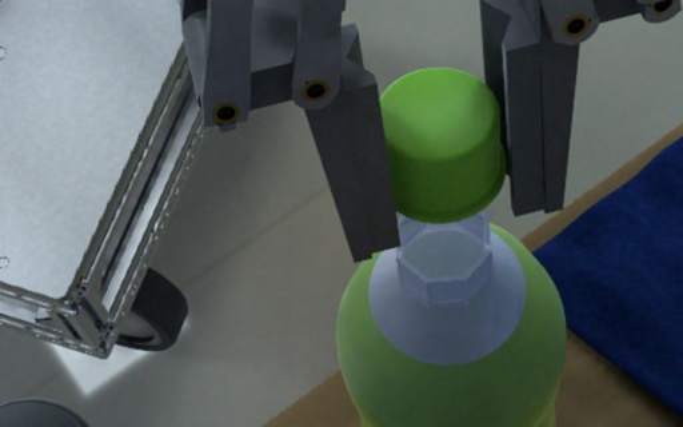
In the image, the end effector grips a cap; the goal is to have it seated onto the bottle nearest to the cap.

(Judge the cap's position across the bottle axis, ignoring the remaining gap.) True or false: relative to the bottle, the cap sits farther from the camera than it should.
True

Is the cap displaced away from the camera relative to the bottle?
Yes

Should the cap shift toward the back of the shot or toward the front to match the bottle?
Toward the front

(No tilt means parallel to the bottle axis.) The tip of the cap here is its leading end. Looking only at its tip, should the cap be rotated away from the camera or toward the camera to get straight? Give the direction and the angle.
Away from the camera, 8°

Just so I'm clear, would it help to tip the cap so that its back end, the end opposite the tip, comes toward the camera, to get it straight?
Yes

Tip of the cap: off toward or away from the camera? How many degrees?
Toward, 8°
